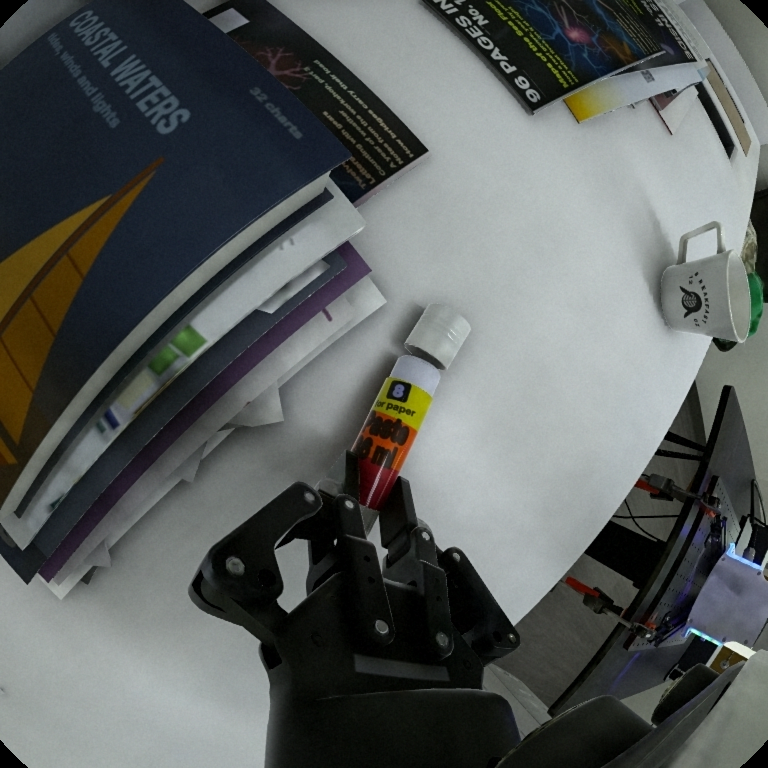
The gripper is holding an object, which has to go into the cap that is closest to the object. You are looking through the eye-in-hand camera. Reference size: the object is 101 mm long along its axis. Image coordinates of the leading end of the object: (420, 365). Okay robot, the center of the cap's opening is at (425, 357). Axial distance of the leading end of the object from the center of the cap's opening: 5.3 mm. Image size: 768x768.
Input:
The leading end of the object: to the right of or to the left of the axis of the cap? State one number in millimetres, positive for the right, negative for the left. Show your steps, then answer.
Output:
Leading end at (420, 365), cap at (425, 357)
Gap along the axis ≈ 5.3 mm
Pushed straight in, it lands at (425, 357)
Its miss has a component of 0.4 px to the right
Scale that way ≈ 1.73 px/mm
Offset = 0.4 / 1.73 = 0.2 mm
Final answer: 0.2
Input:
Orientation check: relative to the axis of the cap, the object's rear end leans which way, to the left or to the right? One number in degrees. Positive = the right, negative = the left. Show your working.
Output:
Leading end at (420, 365)
50 mm back along its center line: (383, 444)
If it were straight, that would be at (374, 439)
The difference has a component of 9.9 px to the right
At about 1.79 px/mm, that's 9.9 / 1.79 = 5.5 mm
Its rear end leans asin(5.5 / 50) = 6° that way, so its leading end points to the left
Final answer: 6
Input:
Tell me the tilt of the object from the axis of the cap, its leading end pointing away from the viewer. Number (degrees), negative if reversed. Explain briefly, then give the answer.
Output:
If it were straight, the object would be seen about 80° from end-on
It's seen about 72° from end-on
Its rear end leans 80 - 72 = 8° toward the viewer, so its leading end points away from the viewer
Final answer: 8
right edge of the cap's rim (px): (445, 369)
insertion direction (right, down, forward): [0.53, -0.84, 0.08]
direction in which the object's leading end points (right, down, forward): [0.43, -0.88, 0.22]
